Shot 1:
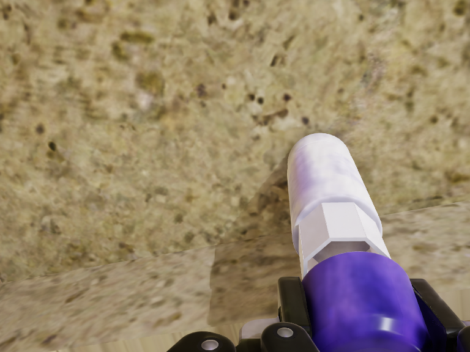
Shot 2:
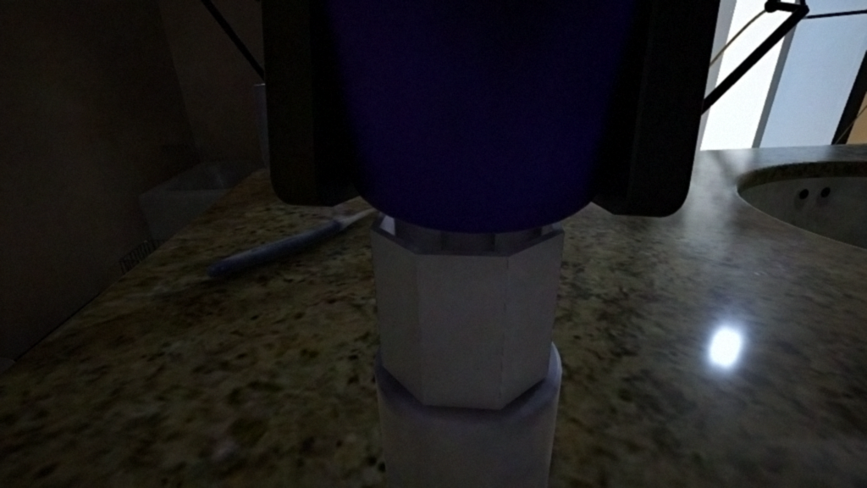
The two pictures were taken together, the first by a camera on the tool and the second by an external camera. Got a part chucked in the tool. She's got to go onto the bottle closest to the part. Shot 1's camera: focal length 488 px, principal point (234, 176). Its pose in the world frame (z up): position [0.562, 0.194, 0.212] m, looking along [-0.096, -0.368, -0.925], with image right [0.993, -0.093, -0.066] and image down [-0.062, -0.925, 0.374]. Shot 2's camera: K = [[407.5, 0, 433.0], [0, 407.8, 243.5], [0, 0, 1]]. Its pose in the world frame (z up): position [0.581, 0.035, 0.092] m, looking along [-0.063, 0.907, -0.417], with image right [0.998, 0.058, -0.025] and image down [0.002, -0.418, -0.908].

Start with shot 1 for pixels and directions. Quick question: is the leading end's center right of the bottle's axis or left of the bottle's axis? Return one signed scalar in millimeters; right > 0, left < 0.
0
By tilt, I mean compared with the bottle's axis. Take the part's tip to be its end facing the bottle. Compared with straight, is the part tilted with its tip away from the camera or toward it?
It's tilted with its tip toward the camera.
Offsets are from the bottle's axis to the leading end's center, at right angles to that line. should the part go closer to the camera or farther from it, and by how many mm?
closer to the camera, 2 mm
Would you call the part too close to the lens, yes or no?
No
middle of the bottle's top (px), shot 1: (347, 274)
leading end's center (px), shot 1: (352, 290)
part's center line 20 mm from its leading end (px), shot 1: (364, 340)
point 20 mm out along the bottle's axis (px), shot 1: (356, 311)
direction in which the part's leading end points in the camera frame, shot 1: [0.03, -0.53, 0.85]
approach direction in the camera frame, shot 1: [0.07, -0.37, 0.92]
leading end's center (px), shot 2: (473, 175)
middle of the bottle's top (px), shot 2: (467, 215)
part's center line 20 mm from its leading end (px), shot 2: (479, 28)
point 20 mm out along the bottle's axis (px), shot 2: (468, 84)
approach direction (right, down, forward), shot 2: [0.02, 0.91, 0.42]
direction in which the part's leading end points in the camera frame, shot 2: [0.01, 0.82, 0.57]
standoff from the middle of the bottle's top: 7 mm
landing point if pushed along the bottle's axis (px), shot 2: (472, 219)
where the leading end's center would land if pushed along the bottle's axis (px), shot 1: (349, 278)
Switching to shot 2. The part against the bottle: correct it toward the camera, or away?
away
